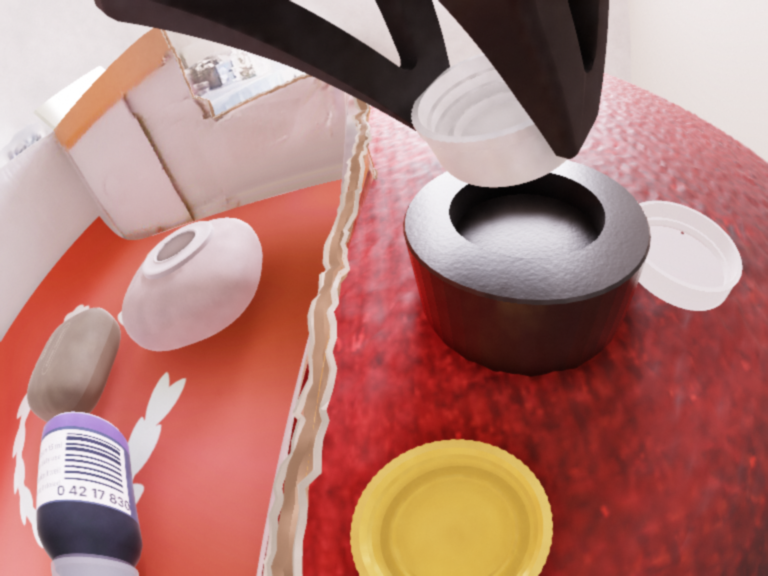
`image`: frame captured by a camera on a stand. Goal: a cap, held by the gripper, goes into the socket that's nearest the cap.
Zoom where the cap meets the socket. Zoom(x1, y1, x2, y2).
zoom(350, 0, 710, 360)
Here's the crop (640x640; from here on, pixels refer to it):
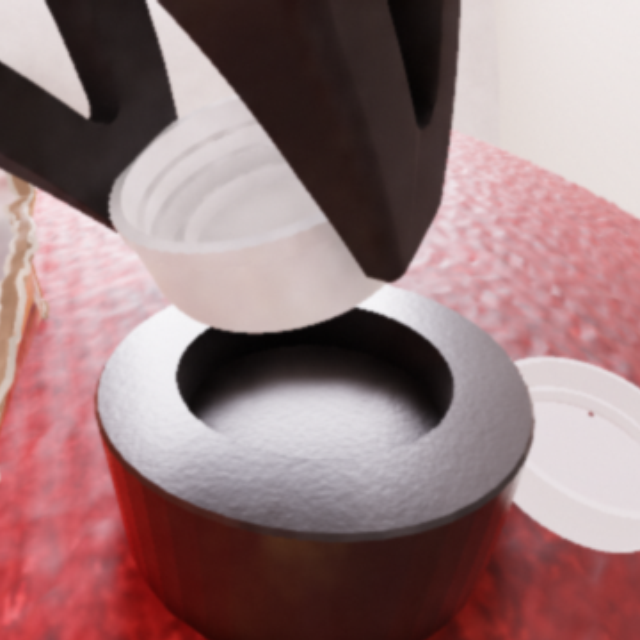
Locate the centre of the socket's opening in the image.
[315, 365]
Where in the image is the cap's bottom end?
[283, 241]
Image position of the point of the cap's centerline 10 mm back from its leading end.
[258, 178]
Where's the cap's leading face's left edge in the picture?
[164, 267]
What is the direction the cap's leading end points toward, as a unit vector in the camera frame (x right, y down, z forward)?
[0.52, 0.44, 0.73]
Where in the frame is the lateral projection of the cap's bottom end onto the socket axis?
[312, 248]
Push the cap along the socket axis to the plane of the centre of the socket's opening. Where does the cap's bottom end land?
[289, 355]
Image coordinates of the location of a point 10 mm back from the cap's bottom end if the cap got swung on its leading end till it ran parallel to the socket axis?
[275, 165]
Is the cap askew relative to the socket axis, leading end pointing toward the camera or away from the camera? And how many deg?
away, 18°
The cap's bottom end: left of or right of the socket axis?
left
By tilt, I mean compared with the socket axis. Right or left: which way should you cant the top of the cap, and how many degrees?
Right, 12 degrees
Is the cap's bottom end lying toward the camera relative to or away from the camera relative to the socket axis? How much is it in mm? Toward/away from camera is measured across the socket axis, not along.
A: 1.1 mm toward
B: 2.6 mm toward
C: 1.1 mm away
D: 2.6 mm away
D
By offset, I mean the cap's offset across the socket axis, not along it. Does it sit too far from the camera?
Yes.
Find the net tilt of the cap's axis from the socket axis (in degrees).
22°
